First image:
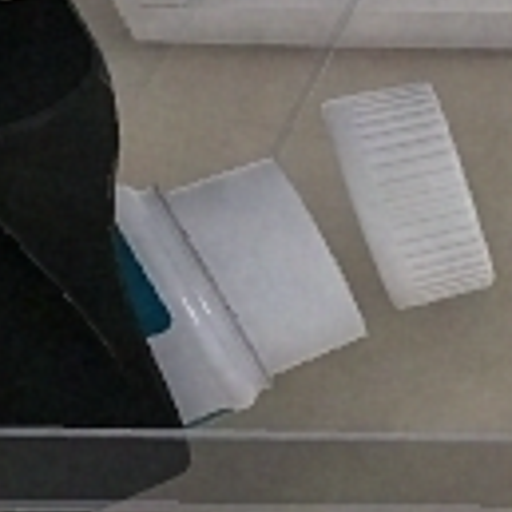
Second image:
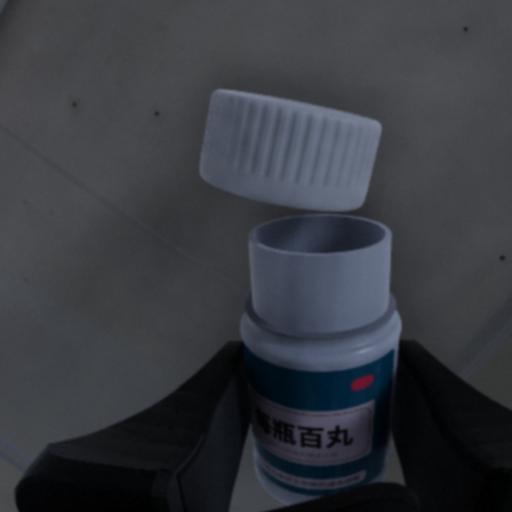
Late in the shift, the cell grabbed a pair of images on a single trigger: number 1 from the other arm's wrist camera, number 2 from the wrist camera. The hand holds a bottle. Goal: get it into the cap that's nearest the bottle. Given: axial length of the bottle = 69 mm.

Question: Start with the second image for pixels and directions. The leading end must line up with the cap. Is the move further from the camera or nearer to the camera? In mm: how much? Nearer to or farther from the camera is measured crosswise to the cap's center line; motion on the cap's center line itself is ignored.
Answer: 1.5 mm further
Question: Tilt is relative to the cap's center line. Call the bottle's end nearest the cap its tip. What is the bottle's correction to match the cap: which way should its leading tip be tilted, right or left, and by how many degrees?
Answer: Right, 13 degrees
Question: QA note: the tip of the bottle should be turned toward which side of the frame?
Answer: Right
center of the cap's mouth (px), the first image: (361, 209)
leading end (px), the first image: (318, 249)
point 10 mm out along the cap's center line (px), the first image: (301, 223)
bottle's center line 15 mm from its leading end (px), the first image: (227, 285)
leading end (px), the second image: (319, 231)
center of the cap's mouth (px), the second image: (281, 185)
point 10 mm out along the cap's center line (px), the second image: (273, 228)
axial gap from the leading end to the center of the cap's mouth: 8.0 mm
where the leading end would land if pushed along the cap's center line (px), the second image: (327, 196)
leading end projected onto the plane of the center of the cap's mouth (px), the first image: (368, 237)
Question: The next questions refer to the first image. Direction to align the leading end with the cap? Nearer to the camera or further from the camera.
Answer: further
